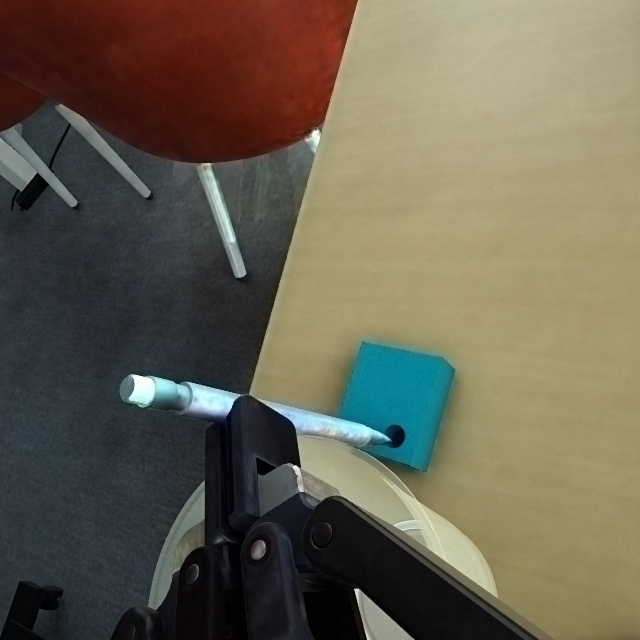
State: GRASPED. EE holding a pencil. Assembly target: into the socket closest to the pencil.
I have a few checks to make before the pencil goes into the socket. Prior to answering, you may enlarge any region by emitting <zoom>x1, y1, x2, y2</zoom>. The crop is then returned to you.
<zoom>330, 390, 430, 490</zoom>
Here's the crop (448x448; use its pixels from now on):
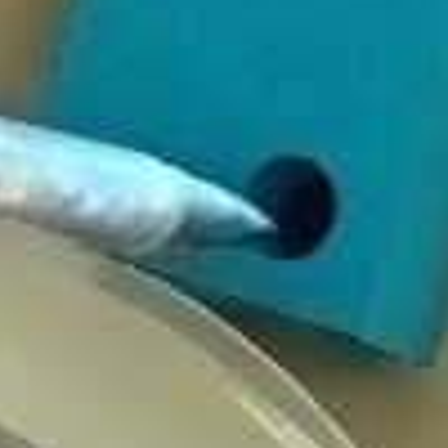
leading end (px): (276, 232)
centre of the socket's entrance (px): (286, 207)
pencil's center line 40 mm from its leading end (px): (86, 188)
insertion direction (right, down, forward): [0.48, 0.36, 0.80]
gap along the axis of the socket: 1.4 mm
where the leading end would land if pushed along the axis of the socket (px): (281, 235)
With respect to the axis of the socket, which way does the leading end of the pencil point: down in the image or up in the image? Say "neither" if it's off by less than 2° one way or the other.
up
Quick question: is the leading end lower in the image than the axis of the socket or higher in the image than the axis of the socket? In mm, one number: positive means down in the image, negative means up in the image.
+2.7
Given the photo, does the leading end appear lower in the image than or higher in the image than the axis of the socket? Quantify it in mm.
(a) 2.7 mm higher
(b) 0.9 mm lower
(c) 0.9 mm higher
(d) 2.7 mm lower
d
